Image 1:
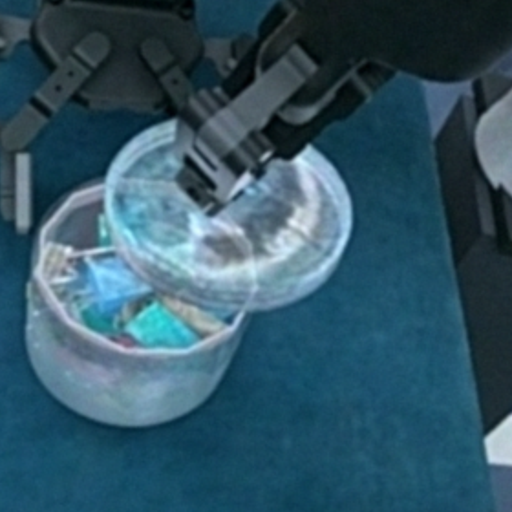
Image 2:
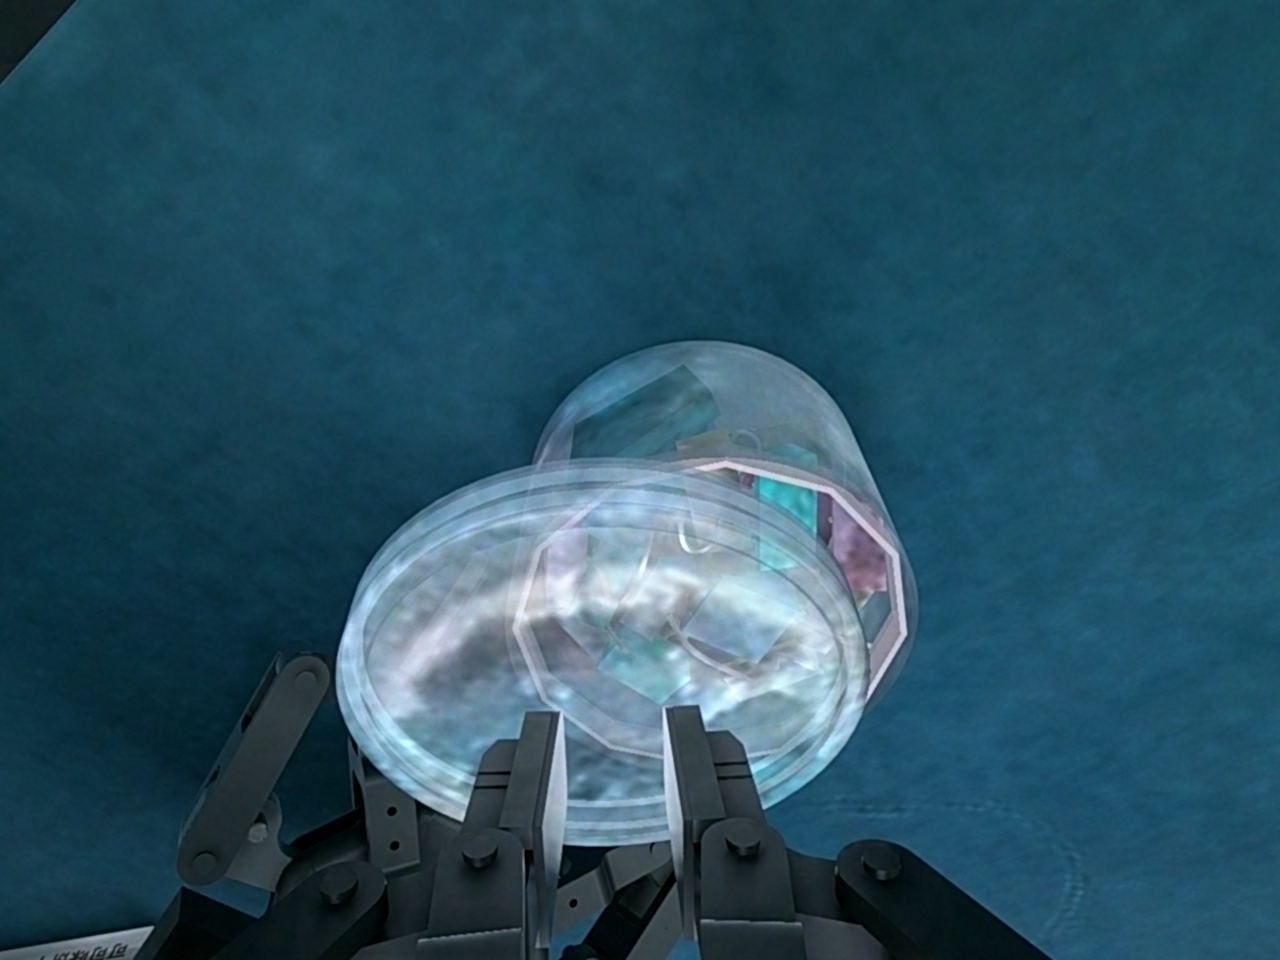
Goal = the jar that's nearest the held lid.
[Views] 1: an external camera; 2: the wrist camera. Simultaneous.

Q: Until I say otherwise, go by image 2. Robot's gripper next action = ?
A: Tilt the held lid's back end 7° towards the camera, pivoting on its leading end. Shift the held lid 23 mm right and 17 mm away from the camera. Then push it straight on.
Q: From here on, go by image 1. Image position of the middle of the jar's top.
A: (152, 259)
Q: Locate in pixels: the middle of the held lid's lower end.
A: (228, 215)
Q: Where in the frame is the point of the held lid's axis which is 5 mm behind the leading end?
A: (230, 207)
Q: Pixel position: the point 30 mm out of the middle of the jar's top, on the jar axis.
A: (163, 216)
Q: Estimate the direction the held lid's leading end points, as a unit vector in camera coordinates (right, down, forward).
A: [-0.22, 0.65, 0.73]
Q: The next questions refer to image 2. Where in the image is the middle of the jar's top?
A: (710, 631)
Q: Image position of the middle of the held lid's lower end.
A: (606, 657)
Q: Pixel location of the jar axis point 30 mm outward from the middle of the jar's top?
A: (722, 727)
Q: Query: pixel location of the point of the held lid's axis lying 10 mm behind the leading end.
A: (606, 697)
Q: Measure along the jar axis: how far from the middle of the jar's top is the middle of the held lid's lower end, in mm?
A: 26 mm
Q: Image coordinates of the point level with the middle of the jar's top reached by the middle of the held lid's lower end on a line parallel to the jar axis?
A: (608, 578)
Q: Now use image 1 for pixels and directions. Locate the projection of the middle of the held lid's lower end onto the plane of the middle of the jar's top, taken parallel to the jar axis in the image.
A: (215, 252)
